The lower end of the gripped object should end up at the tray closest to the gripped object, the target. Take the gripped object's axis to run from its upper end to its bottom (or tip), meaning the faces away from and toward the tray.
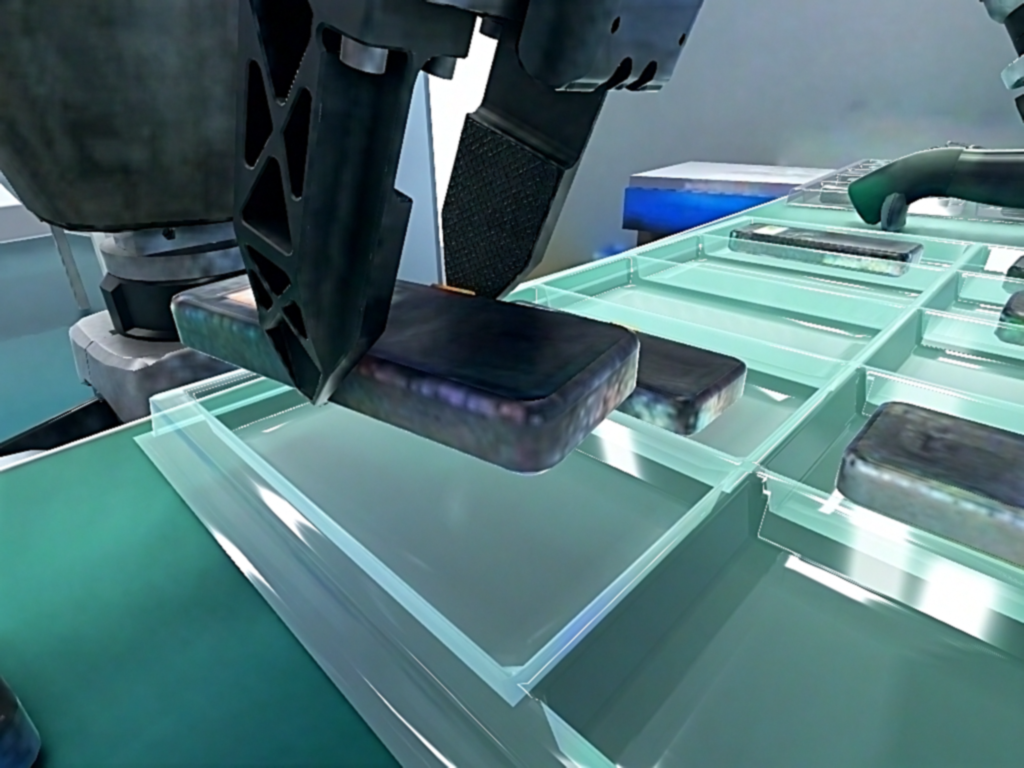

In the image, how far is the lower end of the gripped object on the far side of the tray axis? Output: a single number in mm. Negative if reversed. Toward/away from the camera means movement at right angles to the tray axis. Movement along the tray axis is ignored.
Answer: -12.3

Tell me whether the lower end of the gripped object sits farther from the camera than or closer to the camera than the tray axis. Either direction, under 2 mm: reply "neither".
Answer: closer
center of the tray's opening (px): (428,425)
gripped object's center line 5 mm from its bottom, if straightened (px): (387,348)

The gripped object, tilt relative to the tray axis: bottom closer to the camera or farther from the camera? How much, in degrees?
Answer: farther, 1°
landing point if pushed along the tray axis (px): (399,452)

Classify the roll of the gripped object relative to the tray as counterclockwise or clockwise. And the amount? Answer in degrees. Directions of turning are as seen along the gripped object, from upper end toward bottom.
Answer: counterclockwise, 11°

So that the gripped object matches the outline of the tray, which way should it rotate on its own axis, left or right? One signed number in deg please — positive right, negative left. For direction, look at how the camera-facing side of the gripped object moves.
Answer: -11

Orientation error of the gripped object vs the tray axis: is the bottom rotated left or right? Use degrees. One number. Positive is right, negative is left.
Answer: 0
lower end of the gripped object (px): (389,366)
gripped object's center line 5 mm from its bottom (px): (387,348)
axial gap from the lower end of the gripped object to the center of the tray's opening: 25.1 mm
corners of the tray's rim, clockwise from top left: (186,394), (396,328), (738,466), (512,679)
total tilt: 1°
